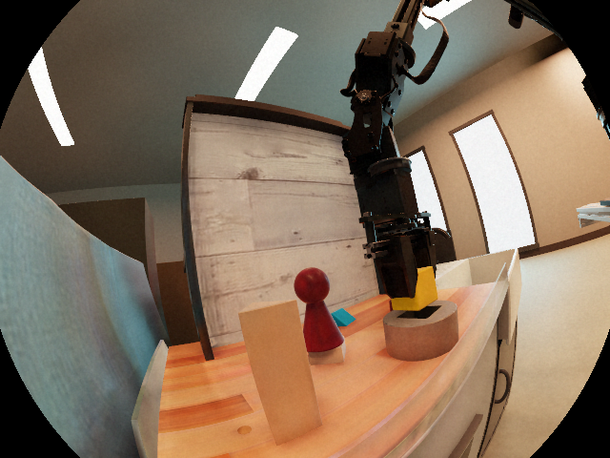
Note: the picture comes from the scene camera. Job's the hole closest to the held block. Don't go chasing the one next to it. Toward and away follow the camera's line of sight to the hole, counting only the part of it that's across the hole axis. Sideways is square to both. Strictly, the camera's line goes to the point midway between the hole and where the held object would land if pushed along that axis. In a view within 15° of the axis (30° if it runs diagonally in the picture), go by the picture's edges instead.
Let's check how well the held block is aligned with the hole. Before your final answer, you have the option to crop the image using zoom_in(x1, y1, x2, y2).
zoom_in(360, 260, 460, 360)
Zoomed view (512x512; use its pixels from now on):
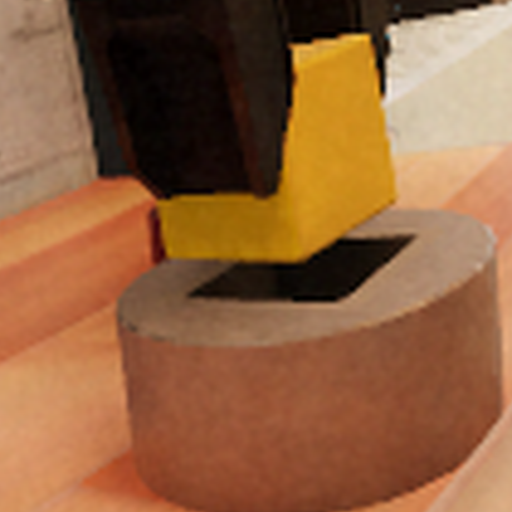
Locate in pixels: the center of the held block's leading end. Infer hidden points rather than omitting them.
(284, 232)
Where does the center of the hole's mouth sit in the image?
(303, 267)
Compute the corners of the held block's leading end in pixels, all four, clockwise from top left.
(163, 260), (269, 206), (402, 201), (302, 264)
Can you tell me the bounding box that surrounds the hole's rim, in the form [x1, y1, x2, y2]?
[180, 234, 420, 302]
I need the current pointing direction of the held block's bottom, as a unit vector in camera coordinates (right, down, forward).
[0.20, 0.96, -0.18]
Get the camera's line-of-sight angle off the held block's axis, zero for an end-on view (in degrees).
75
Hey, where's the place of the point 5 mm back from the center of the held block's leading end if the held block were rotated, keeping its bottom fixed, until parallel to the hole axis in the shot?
(280, 203)
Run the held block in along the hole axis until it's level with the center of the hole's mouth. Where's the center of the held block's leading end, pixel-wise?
(288, 267)
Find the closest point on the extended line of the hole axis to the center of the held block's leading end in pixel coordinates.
(299, 232)
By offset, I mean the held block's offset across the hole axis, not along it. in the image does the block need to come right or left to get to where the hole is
right
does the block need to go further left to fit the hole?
no
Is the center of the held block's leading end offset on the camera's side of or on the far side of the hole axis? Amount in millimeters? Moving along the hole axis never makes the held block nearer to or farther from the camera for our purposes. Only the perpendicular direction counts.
Unclear from this view: somewhere between 7.0 mm to the camera's side and 5.0 mm to the far side. A closer look or another angle would help.
